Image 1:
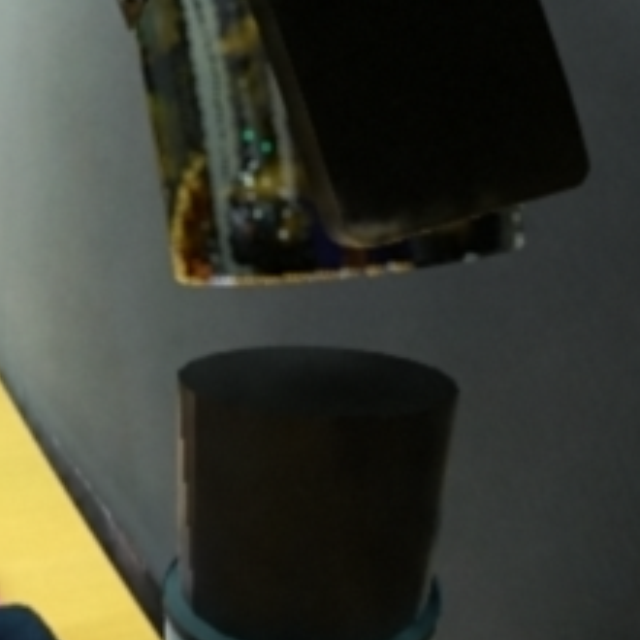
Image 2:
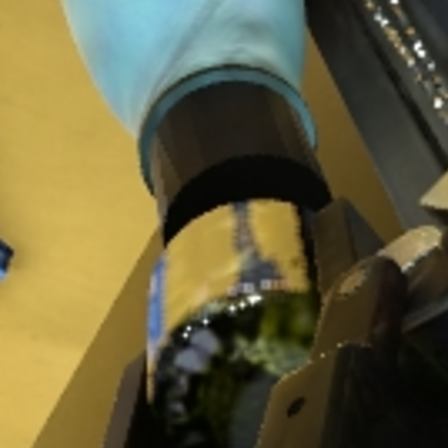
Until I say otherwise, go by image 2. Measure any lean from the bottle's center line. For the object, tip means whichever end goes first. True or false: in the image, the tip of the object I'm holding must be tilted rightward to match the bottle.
False
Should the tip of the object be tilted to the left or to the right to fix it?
The tip should be tilted to the left.
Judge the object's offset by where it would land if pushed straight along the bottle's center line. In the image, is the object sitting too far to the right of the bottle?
No
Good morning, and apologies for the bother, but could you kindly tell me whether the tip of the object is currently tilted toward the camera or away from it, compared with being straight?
Away
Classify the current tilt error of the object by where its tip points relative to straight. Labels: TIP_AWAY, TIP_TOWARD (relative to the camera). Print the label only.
TIP_AWAY
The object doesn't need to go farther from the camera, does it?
No, it doesn't.
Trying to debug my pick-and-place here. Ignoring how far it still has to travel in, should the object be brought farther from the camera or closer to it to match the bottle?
Closer
